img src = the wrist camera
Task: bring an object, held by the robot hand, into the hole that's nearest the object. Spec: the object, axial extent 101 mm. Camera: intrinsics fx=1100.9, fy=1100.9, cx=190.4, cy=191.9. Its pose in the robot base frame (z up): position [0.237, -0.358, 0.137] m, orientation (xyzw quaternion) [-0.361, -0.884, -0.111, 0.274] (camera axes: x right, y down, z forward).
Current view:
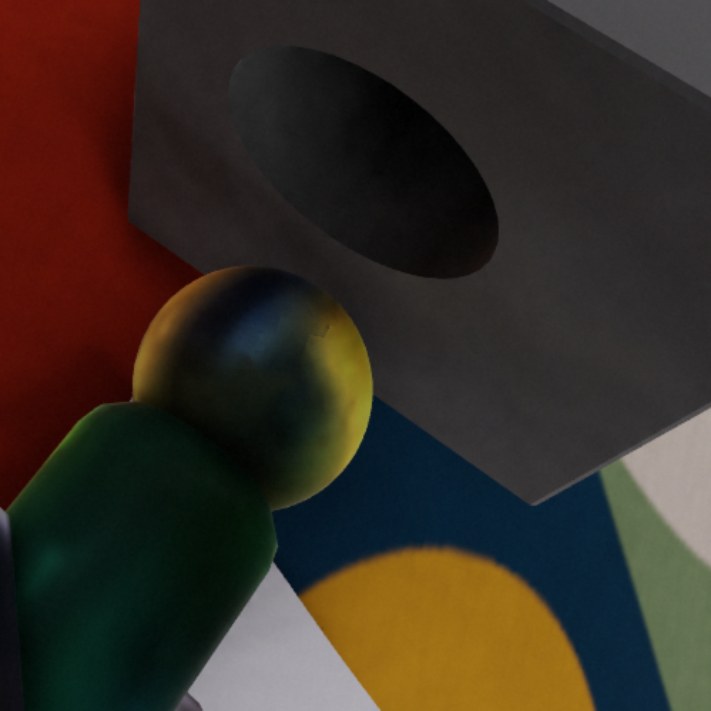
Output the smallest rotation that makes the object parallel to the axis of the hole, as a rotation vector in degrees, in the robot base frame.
[0, -1, 0]
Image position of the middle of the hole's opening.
(356, 169)
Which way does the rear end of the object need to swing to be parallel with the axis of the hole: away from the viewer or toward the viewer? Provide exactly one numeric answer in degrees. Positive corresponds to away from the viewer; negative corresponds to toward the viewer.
-1
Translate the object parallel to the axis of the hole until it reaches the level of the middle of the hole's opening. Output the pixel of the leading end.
(344, 261)
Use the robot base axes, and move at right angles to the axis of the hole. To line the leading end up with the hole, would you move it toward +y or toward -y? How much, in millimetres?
-y, 14.2 mm
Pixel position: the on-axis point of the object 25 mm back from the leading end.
(185, 477)
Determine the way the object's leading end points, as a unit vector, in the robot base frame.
[-1.00, -0.01, 0.01]
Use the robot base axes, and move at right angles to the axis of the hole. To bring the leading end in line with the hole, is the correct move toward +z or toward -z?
+z
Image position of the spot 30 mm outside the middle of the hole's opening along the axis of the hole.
(176, 403)
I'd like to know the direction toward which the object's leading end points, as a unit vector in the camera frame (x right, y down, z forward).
[0.59, -0.70, 0.39]
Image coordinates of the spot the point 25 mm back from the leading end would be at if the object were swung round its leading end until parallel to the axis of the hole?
(186, 476)
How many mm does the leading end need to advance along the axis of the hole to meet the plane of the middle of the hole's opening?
5.5 mm
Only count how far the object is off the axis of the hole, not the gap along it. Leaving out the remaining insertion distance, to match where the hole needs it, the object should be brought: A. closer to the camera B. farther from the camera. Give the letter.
A
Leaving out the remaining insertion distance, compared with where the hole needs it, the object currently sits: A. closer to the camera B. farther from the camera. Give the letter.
B
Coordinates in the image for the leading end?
(318, 297)
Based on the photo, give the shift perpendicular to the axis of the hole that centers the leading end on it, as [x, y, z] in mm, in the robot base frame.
[0.0, -14.2, 12.5]
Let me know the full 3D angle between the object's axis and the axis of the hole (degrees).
1°
